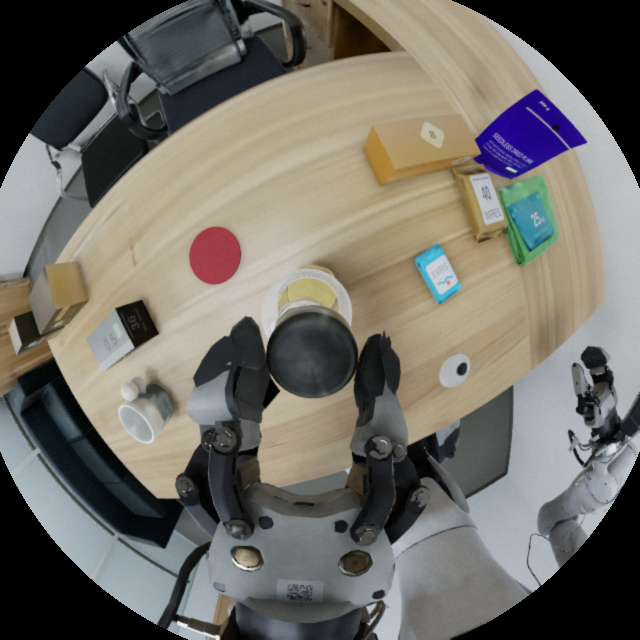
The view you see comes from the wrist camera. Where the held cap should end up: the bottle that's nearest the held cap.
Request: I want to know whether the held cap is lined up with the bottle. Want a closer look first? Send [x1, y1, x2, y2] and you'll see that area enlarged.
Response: [240, 290, 380, 430]
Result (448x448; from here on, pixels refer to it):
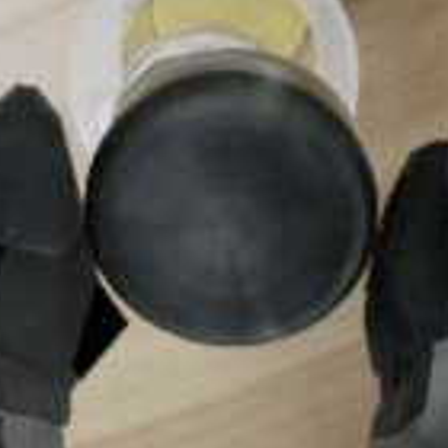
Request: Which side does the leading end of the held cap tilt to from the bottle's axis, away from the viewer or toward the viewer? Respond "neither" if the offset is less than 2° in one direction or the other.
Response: neither
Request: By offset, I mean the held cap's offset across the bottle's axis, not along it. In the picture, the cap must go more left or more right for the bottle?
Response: More left
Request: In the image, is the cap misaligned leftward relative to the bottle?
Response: No
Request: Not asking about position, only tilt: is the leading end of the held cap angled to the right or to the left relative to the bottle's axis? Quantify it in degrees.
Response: 1° right
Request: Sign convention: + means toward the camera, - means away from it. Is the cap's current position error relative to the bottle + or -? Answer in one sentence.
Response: The error is +.
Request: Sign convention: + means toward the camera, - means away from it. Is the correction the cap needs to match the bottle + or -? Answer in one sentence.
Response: The correction is -.
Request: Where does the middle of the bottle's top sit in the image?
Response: (203, 147)
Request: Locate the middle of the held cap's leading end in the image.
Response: (234, 177)
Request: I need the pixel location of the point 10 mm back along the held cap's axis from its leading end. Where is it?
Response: (232, 202)
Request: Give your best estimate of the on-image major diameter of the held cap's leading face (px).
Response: 263
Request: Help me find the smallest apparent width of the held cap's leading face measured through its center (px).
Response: 245
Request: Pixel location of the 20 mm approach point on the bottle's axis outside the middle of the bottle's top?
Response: (195, 187)
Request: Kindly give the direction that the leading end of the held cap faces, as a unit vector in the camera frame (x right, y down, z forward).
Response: [0.01, -0.26, 0.97]
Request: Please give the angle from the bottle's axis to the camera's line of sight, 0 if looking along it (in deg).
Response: 19
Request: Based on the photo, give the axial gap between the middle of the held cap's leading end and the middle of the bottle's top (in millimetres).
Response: 18
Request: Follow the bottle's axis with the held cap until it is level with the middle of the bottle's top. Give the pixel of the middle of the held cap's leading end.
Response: (236, 141)
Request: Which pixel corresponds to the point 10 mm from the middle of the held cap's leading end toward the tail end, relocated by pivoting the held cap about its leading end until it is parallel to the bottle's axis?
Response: (233, 201)
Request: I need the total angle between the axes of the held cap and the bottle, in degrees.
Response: 1
